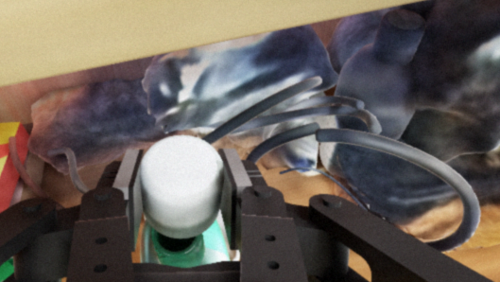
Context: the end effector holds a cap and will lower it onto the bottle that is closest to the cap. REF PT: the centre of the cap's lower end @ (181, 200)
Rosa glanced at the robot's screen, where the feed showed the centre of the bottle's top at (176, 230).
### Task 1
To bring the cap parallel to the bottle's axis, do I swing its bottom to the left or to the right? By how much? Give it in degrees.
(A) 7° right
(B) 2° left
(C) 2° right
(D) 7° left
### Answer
A

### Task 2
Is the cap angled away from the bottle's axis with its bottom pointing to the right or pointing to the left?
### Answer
Left

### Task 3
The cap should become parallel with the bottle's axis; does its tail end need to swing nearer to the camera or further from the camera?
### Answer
Nearer

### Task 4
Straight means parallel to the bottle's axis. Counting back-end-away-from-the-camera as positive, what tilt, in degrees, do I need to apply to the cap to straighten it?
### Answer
-2 degrees

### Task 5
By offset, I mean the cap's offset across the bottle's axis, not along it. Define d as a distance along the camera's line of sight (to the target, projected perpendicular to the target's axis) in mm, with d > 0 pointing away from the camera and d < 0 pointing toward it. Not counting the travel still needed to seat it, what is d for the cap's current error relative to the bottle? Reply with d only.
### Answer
0.9

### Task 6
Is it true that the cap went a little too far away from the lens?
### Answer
Yes

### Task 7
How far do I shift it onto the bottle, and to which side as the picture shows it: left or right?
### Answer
4.8 mm to the left

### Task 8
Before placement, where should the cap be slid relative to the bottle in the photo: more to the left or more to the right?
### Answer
It should be slid more to the left.
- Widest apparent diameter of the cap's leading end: 78 px
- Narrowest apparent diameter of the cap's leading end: 70 px
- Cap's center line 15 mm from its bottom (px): (181, 179)
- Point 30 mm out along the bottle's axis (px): (167, 197)
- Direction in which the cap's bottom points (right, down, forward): [-0.03, 0.75, 0.66]
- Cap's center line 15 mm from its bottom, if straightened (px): (177, 181)
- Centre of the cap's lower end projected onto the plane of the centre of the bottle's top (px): (186, 225)
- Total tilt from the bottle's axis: 7°
